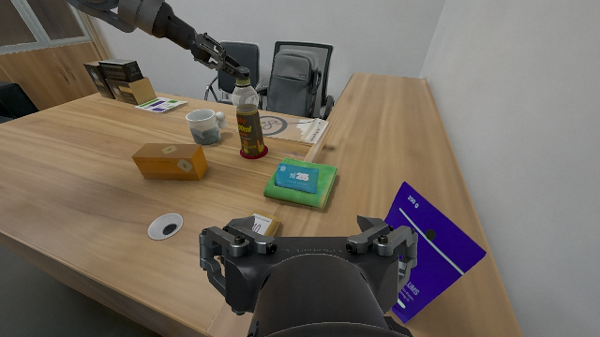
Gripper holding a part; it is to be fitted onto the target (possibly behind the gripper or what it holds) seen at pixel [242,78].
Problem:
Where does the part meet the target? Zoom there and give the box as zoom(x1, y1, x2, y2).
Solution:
zoom(190, 20, 290, 120)
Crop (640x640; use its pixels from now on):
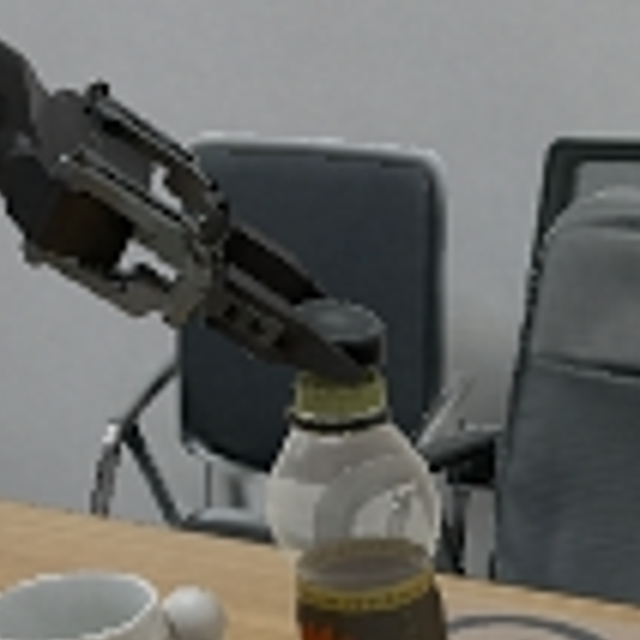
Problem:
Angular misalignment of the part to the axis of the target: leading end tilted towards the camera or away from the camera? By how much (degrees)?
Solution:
away, 8°
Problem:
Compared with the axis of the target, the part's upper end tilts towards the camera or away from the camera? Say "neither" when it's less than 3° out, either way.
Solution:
towards
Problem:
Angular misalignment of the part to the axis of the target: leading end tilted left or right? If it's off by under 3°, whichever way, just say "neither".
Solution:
left
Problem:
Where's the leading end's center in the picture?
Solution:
(334, 352)
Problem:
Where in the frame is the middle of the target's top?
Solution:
(338, 377)
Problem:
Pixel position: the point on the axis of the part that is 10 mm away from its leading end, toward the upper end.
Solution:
(333, 326)
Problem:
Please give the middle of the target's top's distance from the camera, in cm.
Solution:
62.1 cm
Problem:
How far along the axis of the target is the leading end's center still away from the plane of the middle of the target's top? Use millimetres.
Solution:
10 mm
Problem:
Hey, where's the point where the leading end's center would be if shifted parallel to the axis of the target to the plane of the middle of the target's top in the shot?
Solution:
(338, 377)
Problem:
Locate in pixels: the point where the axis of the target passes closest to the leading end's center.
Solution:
(334, 351)
